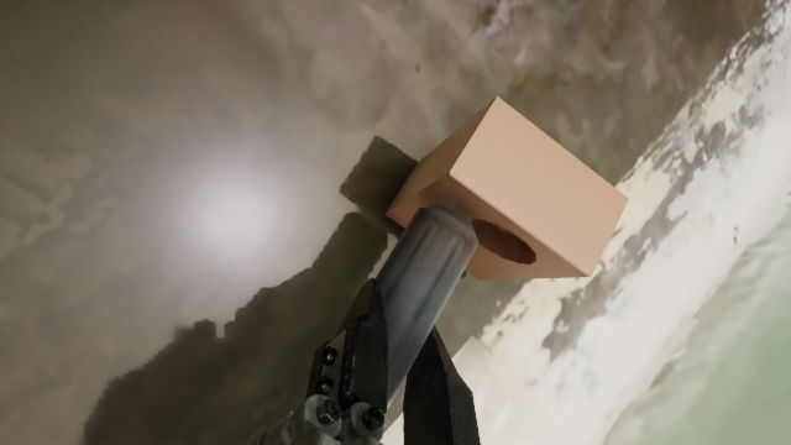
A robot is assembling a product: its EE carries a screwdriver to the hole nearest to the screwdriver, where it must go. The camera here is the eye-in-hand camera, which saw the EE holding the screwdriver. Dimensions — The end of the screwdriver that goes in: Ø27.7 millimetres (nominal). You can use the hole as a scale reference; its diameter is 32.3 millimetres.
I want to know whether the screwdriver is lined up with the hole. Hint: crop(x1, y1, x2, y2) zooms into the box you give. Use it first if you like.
crop(330, 150, 600, 420)
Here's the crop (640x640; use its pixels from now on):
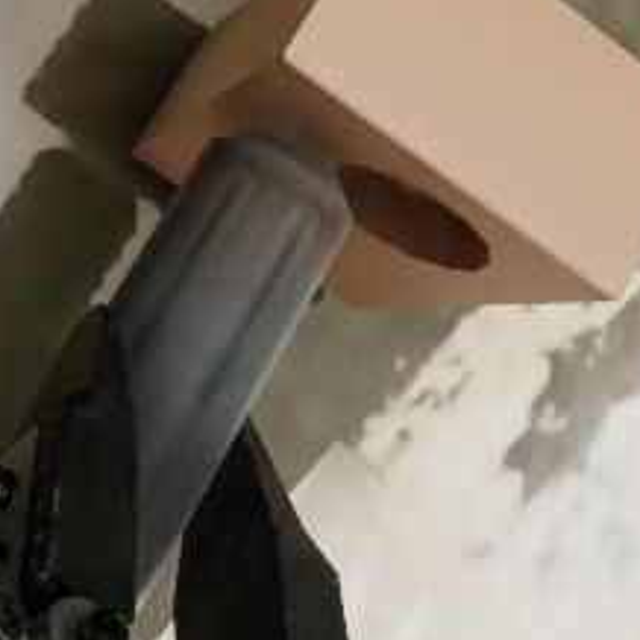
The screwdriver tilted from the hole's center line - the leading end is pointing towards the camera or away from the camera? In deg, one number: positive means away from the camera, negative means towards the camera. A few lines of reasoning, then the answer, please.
If it were straight, the screwdriver would be seen about 71° from end-on
It's seen about 71° from end-on
Its tail end leans 71 - 71 = 0°
Answer: 0
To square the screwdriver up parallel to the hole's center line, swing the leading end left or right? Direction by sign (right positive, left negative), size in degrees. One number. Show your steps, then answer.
Leading end at [291, 163]
30 mm back along its center line: [198, 316]
If it were straight, that would be at [198, 316]
The difference has a component of 0.0 px left
At about 6.34 px/mm, that's 0.0 / 6.34 = 0.0 mm
Its tail end leans asin(0.0 / 30) = 0° that way
Answer: 0
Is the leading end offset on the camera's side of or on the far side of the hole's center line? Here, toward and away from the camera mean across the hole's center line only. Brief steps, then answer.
Leading end at [291, 163], hole at [400, 218]
Gap along the axis ≈ 2.6 mm
Pushed straight in, it lands at [298, 151]
Its miss has a component of 8.0 px towards the camera
Scale that way ≈ 2.03 px/mm
Offset = 8.0 / 2.03 = 3.9 mm
Answer: camera's side
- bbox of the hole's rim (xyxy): [315, 162, 490, 271]
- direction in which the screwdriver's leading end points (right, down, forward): [0.52, -0.81, 0.26]
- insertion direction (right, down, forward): [0.52, -0.81, 0.26]
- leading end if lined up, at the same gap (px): [393, 230]
